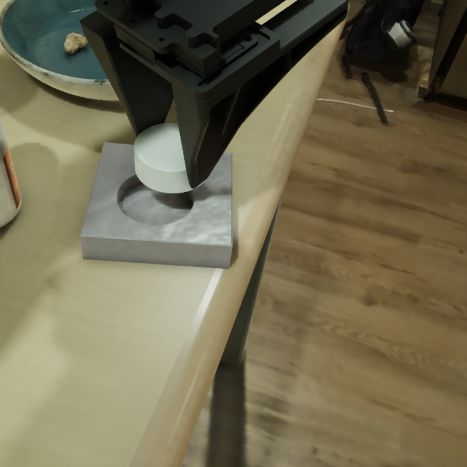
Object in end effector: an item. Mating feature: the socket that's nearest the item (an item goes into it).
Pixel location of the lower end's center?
[172, 167]

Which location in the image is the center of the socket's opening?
[155, 196]

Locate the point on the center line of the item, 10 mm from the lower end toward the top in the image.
[172, 154]

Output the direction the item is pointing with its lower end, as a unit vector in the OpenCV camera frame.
[-0.09, 0.66, 0.74]

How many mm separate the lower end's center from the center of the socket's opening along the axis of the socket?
16 mm

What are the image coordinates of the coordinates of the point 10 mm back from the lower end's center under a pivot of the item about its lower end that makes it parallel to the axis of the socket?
[173, 154]

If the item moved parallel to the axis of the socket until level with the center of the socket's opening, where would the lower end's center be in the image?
[172, 186]

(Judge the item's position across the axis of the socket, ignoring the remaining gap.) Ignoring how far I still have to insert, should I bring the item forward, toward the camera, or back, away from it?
I should bring it forward.

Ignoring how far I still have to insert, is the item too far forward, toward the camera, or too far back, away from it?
It's too far back.

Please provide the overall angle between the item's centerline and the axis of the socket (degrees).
1 degree
